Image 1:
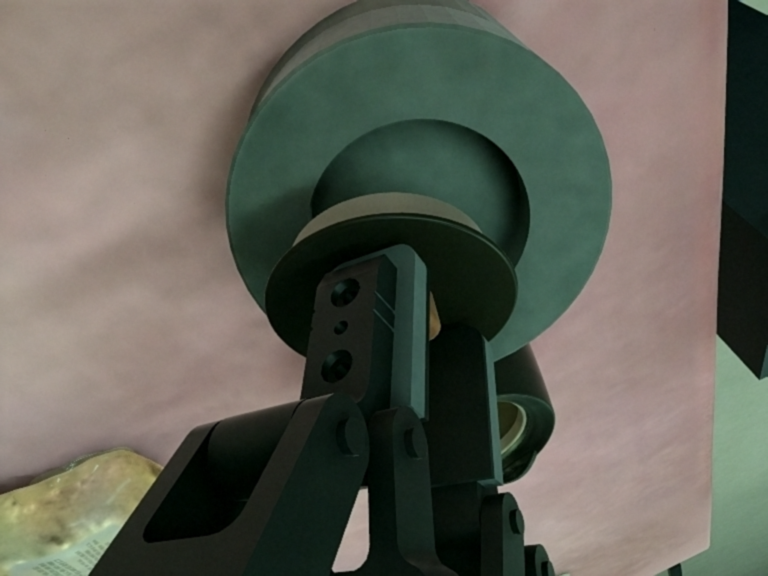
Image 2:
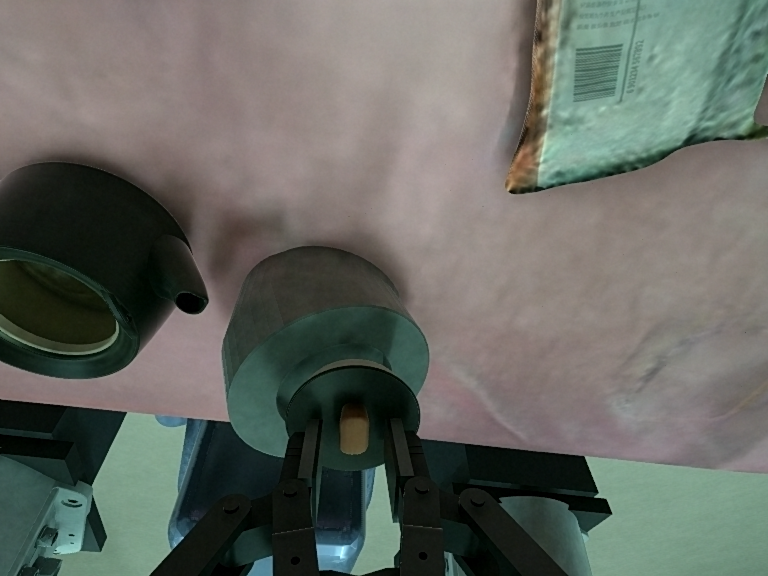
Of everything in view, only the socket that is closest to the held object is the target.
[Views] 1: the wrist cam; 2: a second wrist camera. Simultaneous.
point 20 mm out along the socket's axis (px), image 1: (424, 264)
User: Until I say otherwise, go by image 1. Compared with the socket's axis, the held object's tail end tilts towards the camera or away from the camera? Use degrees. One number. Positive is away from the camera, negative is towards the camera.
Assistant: 19
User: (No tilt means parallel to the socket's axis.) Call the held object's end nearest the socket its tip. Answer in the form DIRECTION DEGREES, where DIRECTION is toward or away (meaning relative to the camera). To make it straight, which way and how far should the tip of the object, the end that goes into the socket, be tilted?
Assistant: away 19
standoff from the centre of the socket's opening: 17 mm
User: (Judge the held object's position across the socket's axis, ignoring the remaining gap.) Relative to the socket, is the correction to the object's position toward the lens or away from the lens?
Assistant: Toward the lens
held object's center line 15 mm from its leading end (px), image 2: (353, 424)
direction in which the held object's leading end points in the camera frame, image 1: [-0.05, -0.77, 0.64]
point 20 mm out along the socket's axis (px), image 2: (348, 419)
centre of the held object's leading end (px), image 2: (353, 402)
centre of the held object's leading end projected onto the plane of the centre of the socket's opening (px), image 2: (342, 376)
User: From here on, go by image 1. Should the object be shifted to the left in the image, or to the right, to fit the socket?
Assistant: It should be shifted to the right.
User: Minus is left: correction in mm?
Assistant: 9 mm
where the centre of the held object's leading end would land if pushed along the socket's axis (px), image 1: (387, 236)
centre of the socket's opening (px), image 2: (336, 389)
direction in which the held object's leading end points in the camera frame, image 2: [-0.08, -0.43, 0.90]
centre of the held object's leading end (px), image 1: (389, 266)
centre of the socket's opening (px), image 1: (419, 229)
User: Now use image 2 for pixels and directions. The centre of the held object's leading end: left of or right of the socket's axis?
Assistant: right
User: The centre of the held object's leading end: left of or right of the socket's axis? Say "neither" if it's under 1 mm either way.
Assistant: right
